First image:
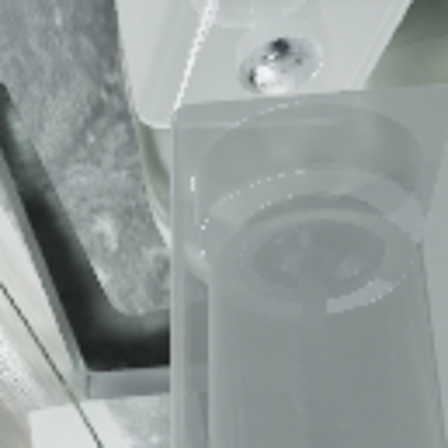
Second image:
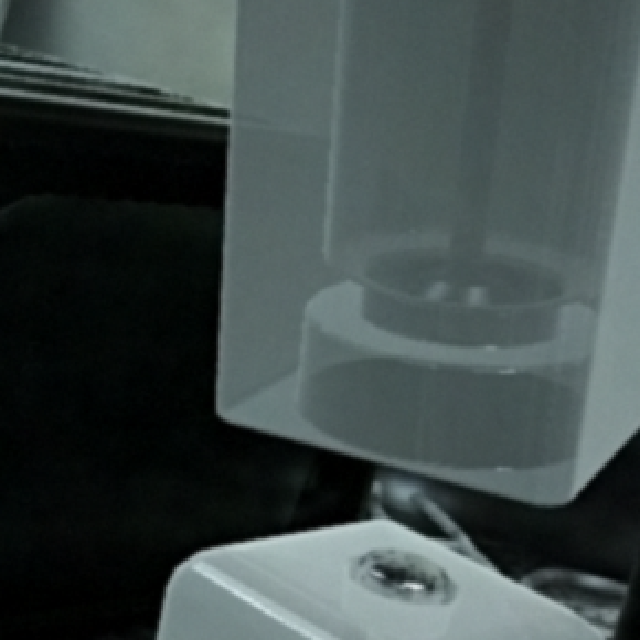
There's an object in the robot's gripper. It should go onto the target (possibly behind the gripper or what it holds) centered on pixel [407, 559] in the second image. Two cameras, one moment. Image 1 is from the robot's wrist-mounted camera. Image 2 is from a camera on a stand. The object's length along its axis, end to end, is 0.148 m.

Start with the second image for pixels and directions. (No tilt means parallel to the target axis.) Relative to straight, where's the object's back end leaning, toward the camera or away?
It's leaning toward the camera.
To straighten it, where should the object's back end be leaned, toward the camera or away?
It should be leaned away from the camera.
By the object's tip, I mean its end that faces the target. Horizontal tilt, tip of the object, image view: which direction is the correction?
Left
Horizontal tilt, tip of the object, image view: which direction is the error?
Right
